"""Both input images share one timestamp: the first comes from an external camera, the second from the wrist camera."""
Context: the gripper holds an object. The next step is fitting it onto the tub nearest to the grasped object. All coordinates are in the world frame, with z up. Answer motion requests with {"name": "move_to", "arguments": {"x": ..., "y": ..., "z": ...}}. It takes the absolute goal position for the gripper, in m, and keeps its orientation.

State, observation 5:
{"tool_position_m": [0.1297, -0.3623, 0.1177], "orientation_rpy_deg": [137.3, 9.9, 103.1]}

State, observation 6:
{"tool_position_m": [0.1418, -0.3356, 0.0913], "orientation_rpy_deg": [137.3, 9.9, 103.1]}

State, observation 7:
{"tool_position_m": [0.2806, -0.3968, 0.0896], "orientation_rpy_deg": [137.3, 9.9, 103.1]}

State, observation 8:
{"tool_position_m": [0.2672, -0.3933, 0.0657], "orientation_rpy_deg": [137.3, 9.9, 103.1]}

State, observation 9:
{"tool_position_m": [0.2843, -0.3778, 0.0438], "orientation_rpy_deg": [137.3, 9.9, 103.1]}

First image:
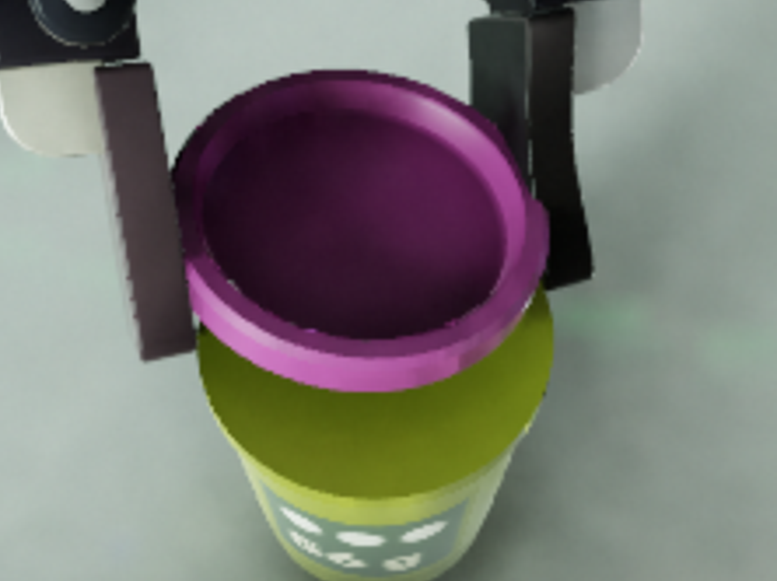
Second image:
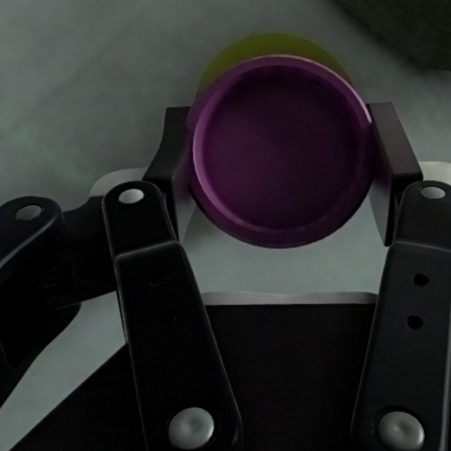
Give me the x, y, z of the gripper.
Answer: [0.2843, -0.3778, 0.0438]
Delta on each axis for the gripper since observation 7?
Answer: [0.0037, 0.0190, -0.0458]
